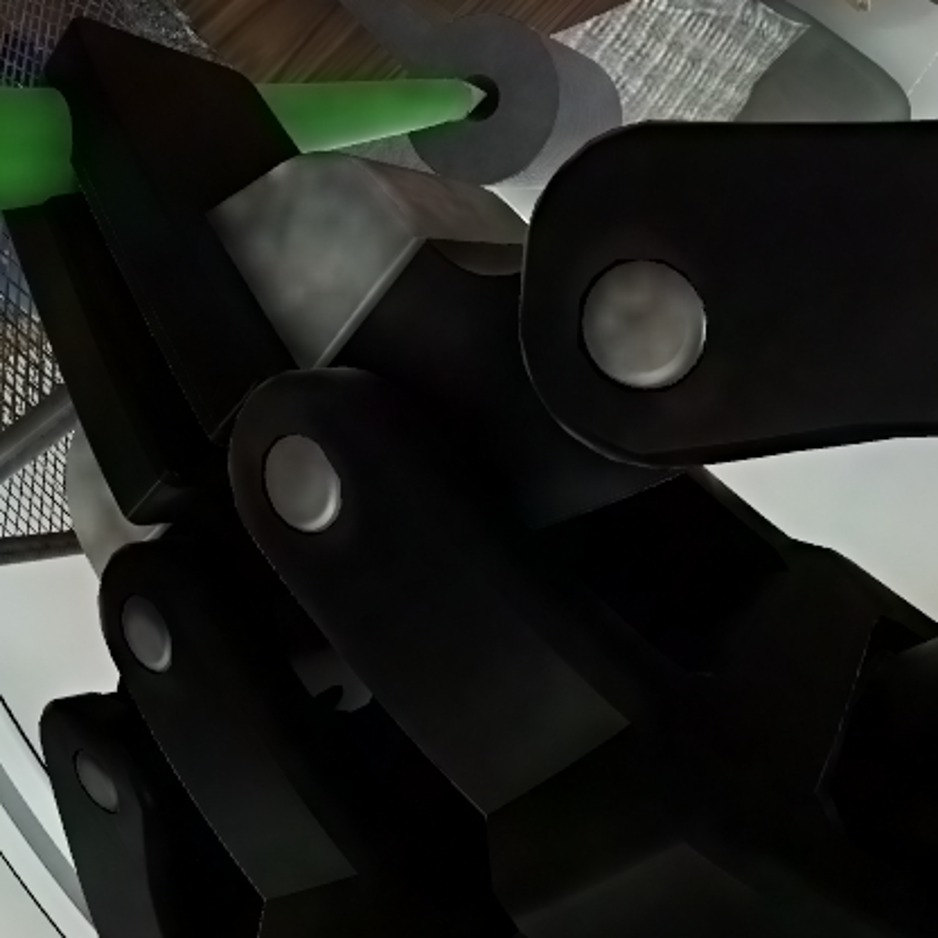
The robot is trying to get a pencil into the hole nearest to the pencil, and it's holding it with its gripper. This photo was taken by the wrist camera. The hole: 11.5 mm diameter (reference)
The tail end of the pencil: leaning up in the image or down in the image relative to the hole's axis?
down
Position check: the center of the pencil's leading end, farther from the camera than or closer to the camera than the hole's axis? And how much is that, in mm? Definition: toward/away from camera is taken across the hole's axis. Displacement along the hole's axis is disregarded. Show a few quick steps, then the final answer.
Leading end at (483, 94), hole at (477, 97)
Gap along the axis ≈ 2.6 mm
Pushed straight in, it lands at (488, 95)
Its miss has a component of 9.6 px closer to the camera
Scale that way ≈ 3.8 px/mm
Offset = 9.6 / 3.8 = 2.5 mm
Answer: 2.5 mm closer
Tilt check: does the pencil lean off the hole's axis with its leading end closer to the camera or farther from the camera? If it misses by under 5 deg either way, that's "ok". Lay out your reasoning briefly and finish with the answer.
If it were straight, the pencil would be seen about 26° from end-on
It's seen about 15° from end-on
Its tail end leans 26 - 15 = 11° closer to the camera, so its leading end points farther from the camera
Answer: farther
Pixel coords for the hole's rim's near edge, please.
(498, 104)
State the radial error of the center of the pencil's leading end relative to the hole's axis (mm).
2.8
